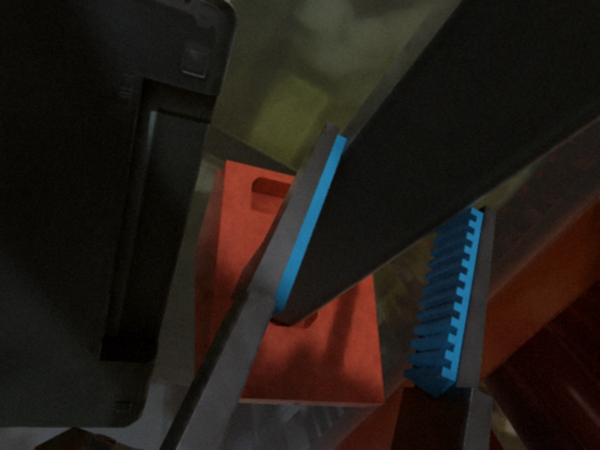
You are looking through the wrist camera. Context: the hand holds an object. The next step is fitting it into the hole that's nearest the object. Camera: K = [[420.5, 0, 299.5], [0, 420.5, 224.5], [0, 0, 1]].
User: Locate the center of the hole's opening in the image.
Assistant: [282, 303]
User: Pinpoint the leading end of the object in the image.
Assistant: [274, 295]
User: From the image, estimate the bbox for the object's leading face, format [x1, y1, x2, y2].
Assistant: [232, 264, 311, 325]
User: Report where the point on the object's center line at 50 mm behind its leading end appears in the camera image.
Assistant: [312, 258]
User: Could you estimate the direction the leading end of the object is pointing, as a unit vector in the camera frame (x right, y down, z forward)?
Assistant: [-0.37, 0.44, 0.82]
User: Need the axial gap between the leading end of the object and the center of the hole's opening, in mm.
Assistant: 7 mm
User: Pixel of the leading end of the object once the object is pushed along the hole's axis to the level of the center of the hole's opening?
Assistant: [269, 298]
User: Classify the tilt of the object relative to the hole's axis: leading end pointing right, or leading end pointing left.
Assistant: right
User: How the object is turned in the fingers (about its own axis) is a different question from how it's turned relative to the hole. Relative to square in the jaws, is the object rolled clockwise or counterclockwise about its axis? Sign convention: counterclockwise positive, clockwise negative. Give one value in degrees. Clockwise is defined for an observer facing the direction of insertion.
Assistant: 0
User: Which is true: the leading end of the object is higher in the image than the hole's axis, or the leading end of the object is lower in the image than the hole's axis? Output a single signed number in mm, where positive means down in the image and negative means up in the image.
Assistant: -2
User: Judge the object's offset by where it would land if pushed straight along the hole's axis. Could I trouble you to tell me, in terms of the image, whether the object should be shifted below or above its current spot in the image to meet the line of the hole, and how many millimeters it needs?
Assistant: Below, 2 mm
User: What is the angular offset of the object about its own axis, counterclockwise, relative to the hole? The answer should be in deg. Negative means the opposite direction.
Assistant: -18
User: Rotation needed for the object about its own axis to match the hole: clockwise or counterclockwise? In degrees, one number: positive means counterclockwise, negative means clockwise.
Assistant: 18
